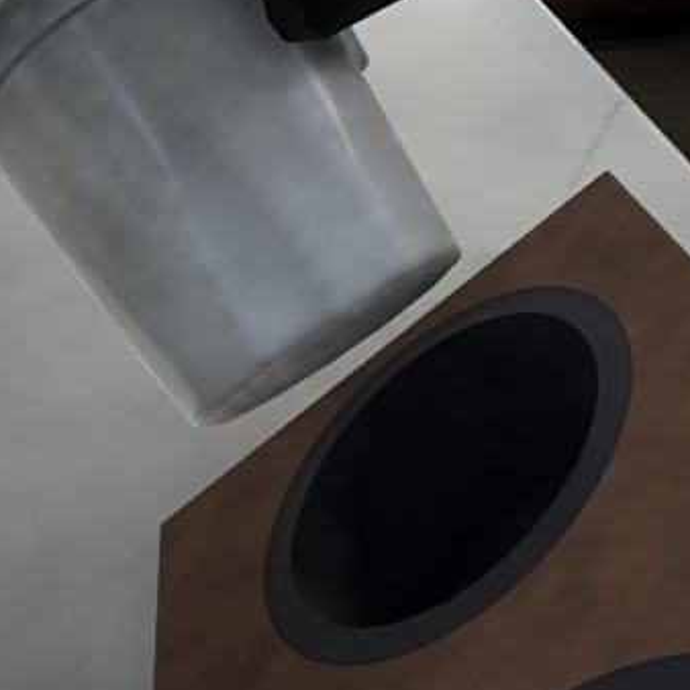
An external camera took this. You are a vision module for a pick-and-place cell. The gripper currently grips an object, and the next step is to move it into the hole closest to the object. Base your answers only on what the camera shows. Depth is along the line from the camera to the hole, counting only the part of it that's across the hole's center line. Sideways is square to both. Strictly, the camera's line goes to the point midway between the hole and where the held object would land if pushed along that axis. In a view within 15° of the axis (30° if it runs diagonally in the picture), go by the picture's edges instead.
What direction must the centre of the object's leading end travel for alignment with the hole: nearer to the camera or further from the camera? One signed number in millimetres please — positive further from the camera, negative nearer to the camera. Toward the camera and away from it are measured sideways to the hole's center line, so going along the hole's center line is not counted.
-4.2
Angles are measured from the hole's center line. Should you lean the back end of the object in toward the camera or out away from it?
toward
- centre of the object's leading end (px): [336, 341]
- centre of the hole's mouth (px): [437, 456]
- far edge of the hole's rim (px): [374, 392]
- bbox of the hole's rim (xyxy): [291, 313, 597, 627]
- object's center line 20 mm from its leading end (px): [242, 202]
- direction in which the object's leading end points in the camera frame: [0.57, 0.81, -0.12]
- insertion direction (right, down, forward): [0.60, 0.68, 0.43]
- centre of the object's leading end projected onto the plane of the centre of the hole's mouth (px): [430, 436]
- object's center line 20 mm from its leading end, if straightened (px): [218, 223]
